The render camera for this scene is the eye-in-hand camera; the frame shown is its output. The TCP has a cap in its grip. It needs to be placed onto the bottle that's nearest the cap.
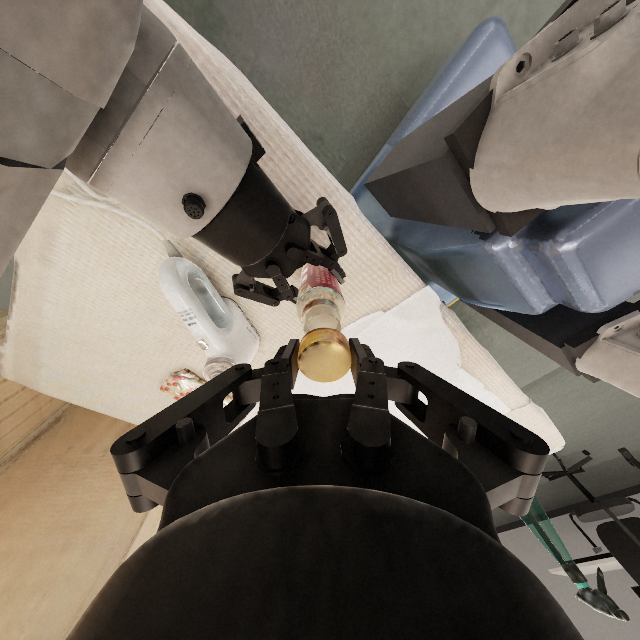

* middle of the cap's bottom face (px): [324, 348]
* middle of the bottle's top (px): [322, 329]
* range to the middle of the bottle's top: 17.8 cm
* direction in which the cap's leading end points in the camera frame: [0.02, -0.49, 0.87]
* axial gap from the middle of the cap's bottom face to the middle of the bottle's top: 23.4 mm
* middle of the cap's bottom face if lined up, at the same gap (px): [324, 345]
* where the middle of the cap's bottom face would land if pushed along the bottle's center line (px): [322, 332]
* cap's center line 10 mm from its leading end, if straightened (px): [325, 356]

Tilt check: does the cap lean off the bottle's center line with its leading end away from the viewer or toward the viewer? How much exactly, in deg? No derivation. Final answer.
away, 2.0°

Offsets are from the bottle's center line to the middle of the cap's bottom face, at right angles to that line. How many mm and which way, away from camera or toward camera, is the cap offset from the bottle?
3.3 mm away from the camera.

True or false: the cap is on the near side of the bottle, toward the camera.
False

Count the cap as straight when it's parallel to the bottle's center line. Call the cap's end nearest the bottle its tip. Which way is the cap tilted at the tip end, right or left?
Right

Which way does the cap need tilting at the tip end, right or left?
Left
